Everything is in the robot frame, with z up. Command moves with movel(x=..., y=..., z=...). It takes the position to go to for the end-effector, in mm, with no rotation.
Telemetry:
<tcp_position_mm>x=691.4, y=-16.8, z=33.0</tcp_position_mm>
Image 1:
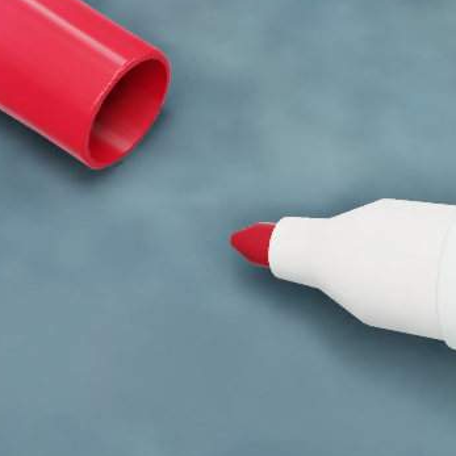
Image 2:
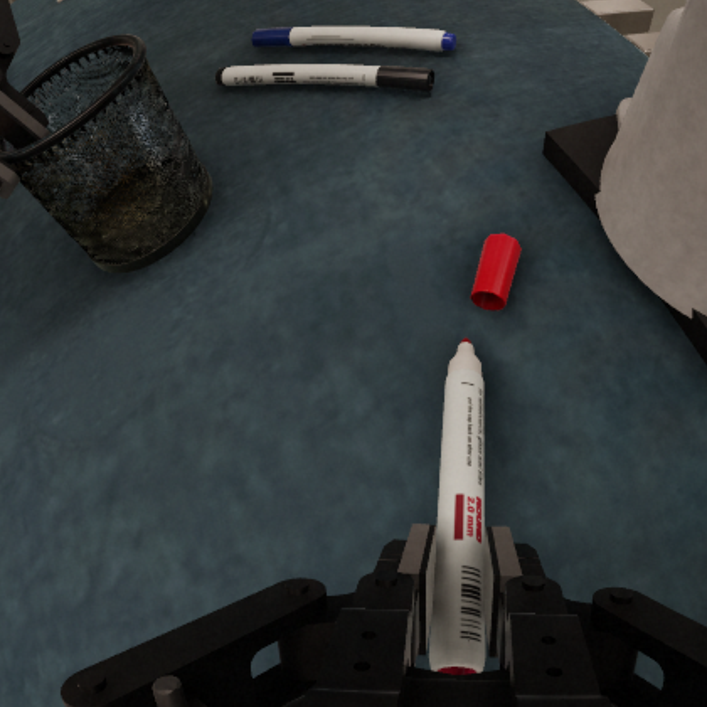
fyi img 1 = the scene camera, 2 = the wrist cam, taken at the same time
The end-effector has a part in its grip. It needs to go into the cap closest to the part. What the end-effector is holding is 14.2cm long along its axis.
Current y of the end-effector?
-16.8 mm
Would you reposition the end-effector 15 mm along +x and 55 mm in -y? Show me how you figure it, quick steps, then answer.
Now at x=691.4, y=-16.8, z=33.0
Move by x=15.0, y=-55.0, z=0.0
x: 691.4 + 15.0 = 706.4
y: -16.8 - 55.0 = -71.8
z: 33.0 + 0.0 = 33.0
Answer: movel(x=706.4, y=-71.8, z=33.0)
